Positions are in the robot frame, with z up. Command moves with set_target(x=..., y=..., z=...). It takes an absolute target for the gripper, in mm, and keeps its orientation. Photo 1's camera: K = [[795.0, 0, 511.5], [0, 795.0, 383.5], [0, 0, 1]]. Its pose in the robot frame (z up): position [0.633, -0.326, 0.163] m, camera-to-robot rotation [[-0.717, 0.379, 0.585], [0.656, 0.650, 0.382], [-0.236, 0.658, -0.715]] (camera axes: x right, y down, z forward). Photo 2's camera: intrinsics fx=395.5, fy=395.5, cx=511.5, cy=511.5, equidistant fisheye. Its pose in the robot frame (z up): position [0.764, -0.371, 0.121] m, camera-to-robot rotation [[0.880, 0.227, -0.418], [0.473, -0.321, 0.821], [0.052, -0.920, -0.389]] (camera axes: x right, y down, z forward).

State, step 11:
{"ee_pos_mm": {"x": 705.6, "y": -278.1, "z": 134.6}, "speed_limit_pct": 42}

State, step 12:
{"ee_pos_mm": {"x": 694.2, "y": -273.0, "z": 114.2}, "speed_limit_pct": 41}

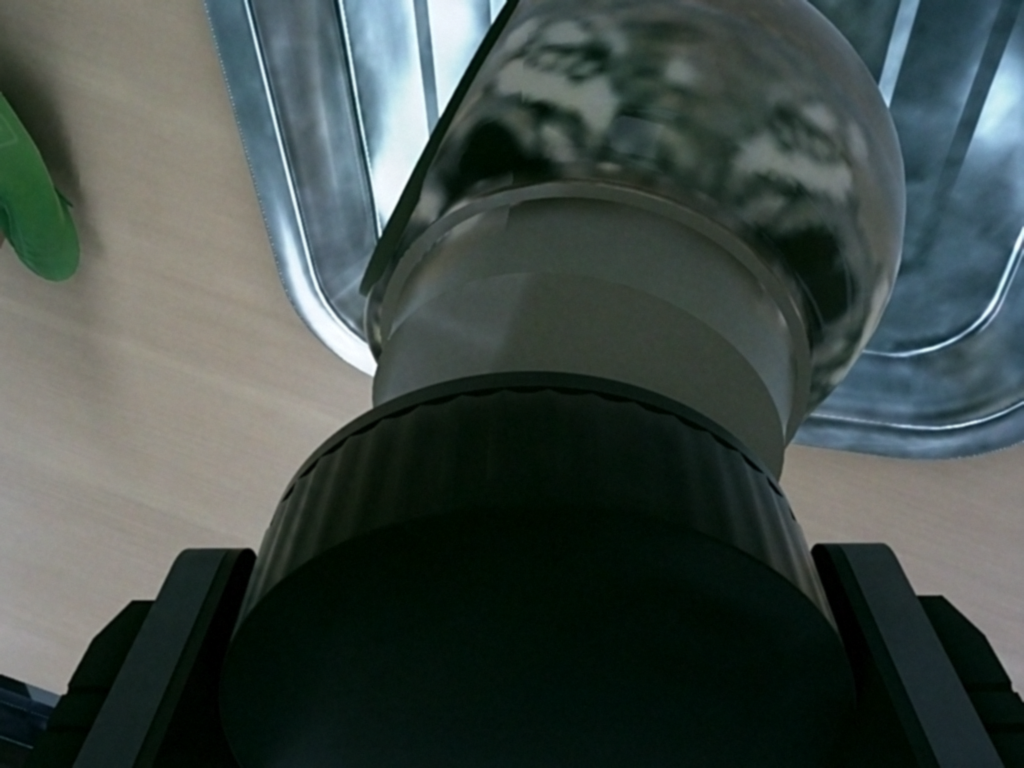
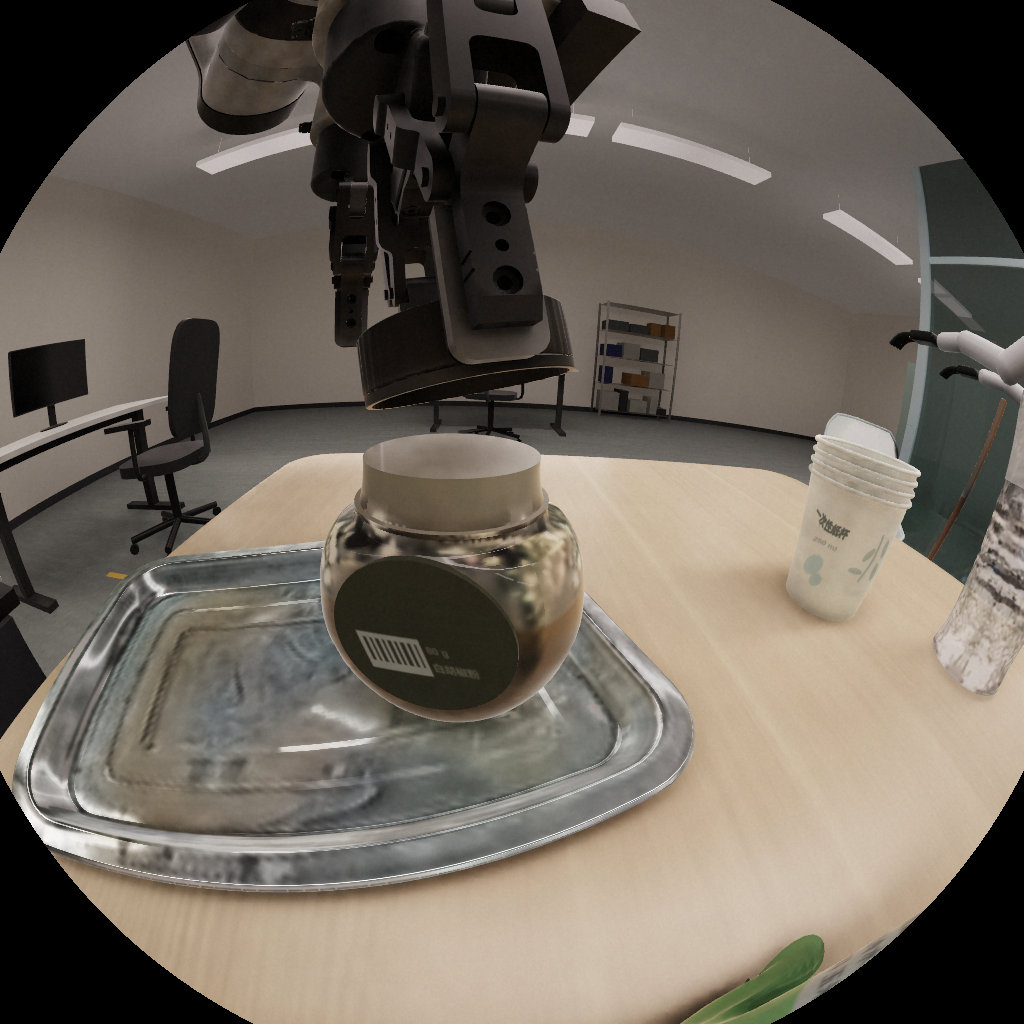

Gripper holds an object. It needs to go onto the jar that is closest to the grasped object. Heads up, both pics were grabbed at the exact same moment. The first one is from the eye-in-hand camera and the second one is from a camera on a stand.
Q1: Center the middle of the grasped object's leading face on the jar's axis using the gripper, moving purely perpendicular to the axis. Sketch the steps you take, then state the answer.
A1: Now at {"x": 694.2, "y": -273.0, "z": 114.2}
Move by {"x": -3.8, "y": -3.8, "z": 0.0}
x: 694.2 - 3.8 = 690.4
y: -273.0 - 3.8 = -276.8
z: 114.2 + 0.0 = 114.2
=> set_target(x=690.4, y=-276.8, z=114.2)
